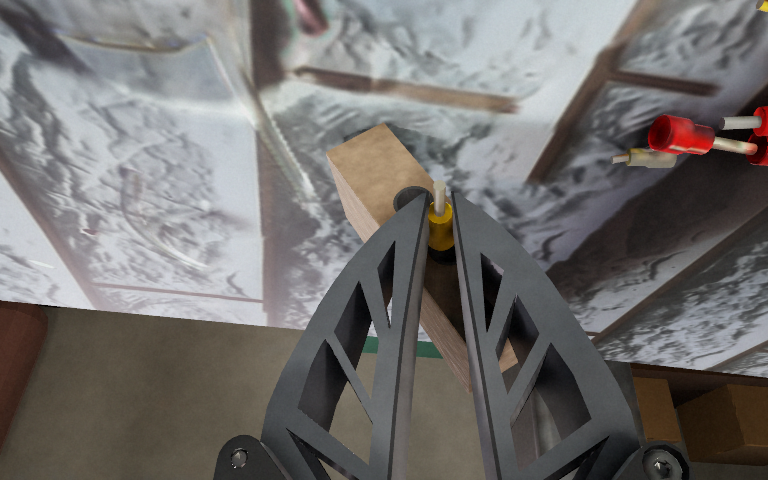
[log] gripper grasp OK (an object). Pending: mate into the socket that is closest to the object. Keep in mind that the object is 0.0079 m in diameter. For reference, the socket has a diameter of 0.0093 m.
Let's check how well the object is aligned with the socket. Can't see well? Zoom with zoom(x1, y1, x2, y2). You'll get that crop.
zoom(370, 150, 520, 300)
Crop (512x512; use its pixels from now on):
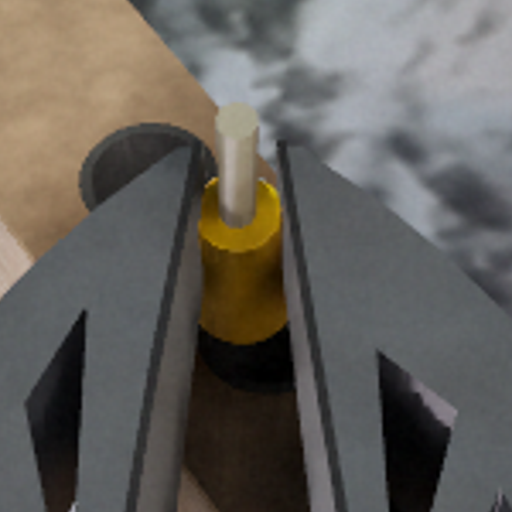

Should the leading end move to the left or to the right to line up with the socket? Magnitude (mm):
Right, 1.9 mm

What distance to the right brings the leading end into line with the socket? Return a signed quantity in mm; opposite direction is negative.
1.9

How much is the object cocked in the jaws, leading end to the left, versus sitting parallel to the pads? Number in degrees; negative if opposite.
0

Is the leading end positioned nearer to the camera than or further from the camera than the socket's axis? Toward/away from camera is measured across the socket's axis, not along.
Further

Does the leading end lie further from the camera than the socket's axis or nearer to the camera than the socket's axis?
Further

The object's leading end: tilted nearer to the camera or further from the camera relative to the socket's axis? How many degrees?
Further, 9°
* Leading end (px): (242, 296)
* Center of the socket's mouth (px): (269, 329)
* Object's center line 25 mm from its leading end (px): (232, 137)
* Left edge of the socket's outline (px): (206, 332)
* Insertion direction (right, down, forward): [0.12, 0.53, 0.84]
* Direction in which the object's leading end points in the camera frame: [0.12, 0.39, 0.91]
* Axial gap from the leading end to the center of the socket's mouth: 2.3 mm
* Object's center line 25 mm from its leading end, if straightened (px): (229, 84)
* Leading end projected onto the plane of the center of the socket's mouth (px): (243, 313)
